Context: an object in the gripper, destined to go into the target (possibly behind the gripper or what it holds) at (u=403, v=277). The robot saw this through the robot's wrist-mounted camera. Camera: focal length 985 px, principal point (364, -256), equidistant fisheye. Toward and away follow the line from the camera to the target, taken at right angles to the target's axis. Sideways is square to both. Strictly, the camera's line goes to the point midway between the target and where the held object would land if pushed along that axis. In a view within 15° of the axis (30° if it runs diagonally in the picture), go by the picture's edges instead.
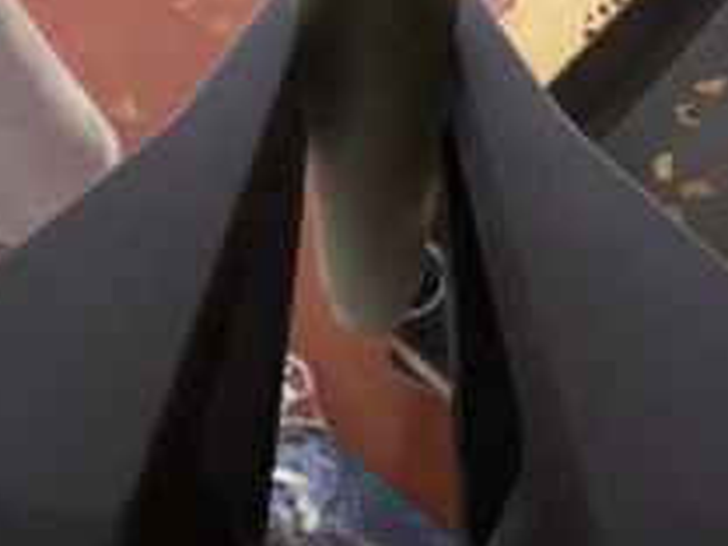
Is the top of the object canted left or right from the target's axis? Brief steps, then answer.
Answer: Lower end at (371, 303)
50 mm back along its center line: (373, 191)
If it were straight, that would be at (313, 191)
The difference has a component of 54.5 px right
At about 7.31 px/mm, that's 54.5 / 7.31 = 7.5 mm
Its top leans asin(7.5 / 50) = 9° that way, so its lower end points left
So: Right
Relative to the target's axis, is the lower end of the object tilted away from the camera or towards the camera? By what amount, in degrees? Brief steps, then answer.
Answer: Lower end at (371, 303)
50 mm back along its center line: (373, 191)
If it were straight, that would be at (313, 191)
The difference has a component of 21.4 px towards the camera
At about 6.36 px/mm, that's 21.4 / 6.36 = 3.4 mm
Its top leans asin(3.4 / 50) = 4° that way, so its lower end points away from the camera
So: Away, 4°
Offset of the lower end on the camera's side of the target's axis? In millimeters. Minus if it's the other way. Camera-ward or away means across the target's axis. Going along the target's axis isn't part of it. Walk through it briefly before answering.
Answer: Lower end at (371, 303), target at (403, 277)
Gap along the axis ≈ 7.3 mm
Pushed straight in, it lands at (377, 315)
Its miss has a component of 25.2 px towards the camera
Scale that way ≈ 4.82 px/mm
Offset = 25.2 / 4.82 = 5.2 mm
So: 5.2
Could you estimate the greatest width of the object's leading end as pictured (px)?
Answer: 76 px
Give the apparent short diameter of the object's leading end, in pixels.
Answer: 68 px
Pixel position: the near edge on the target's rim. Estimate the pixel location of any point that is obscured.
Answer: (418, 308)
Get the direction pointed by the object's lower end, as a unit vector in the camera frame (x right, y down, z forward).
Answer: [0.00, 0.77, 0.63]
